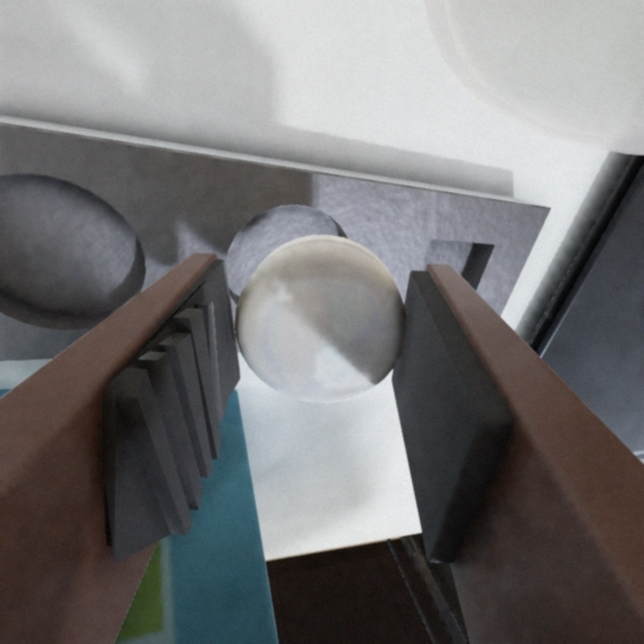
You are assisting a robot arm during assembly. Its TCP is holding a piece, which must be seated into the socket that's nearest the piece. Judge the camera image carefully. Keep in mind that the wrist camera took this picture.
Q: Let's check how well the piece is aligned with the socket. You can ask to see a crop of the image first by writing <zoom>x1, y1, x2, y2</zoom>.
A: <zoom>160, 130, 460, 430</zoom>
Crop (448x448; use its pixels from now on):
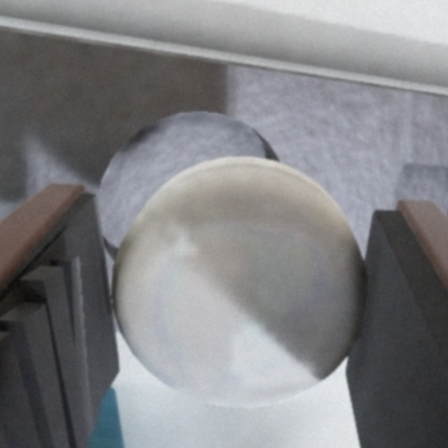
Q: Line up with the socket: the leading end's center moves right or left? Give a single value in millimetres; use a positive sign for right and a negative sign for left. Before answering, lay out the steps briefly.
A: Leading end at (241, 269), socket at (196, 211)
Gap along the axis ≈ 29.1 mm
Pushed straight in, it lands at (194, 196)
Its miss has a component of 2.0 px left
Scale that way ≈ 5.22 px/mm
Offset = 2.0 / 5.22 = 0.4 mm
Answer: 0.4
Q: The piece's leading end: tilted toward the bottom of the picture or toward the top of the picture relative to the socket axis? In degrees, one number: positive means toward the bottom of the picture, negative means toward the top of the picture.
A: 8
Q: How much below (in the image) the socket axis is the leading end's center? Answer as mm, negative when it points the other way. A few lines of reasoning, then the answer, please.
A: Leading end at (241, 269), socket at (196, 211)
Gap along the axis ≈ 29.1 mm
Pushed straight in, it lands at (194, 196)
Its miss has a component of 15.3 px toward the top of the picture
Scale that way ≈ 4.98 px/mm
Offset = 15.3 / 4.98 = 3.1 mm
Answer: -3.1
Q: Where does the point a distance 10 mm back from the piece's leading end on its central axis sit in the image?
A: (239, 300)
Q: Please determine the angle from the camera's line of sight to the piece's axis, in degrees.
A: 22
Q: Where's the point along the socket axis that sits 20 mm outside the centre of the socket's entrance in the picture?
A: (226, 259)
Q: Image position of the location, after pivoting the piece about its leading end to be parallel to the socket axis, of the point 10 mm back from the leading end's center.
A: (266, 307)
